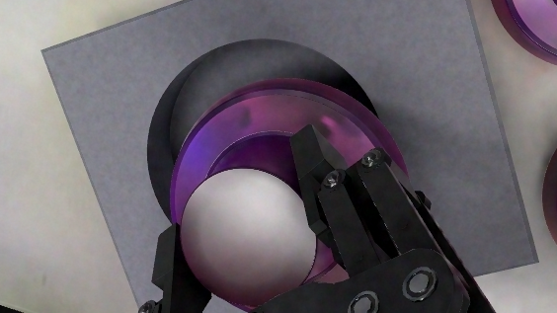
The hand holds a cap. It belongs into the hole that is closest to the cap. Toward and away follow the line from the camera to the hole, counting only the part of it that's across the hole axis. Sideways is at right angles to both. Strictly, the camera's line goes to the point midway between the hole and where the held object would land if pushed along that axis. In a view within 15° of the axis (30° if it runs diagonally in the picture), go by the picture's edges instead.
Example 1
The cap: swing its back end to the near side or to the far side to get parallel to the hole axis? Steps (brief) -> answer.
If it were straight, the cap would be seen about 19° from end-on
It's seen about 17° from end-on
Its back end leans 19 - 17 = 2° to the near side, so its leading end points to the far side
Answer: Far side
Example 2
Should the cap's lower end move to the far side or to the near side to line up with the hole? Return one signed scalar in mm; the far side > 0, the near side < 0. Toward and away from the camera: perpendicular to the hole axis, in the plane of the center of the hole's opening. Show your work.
Leading end at [286, 200], hole at [263, 160]
Gap along the axis ≈ 6.5 mm
Pushed straight in, it lands at [288, 194]
Its miss has a component of 21.8 px to the far side
Scale that way ≈ 2.86 px/mm
Offset = 21.8 / 2.86 = 7.6 mm
Answer: -7.6
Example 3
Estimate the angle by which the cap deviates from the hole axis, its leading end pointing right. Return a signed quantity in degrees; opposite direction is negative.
9
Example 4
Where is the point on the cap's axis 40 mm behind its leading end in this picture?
[252, 231]
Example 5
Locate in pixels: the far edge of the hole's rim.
[222, 263]
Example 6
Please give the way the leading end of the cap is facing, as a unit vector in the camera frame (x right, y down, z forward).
[0.27, -0.10, 0.96]
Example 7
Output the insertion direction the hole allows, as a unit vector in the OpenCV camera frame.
[0.15, -0.21, 0.97]
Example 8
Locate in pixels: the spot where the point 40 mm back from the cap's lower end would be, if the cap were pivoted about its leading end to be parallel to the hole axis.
[271, 248]
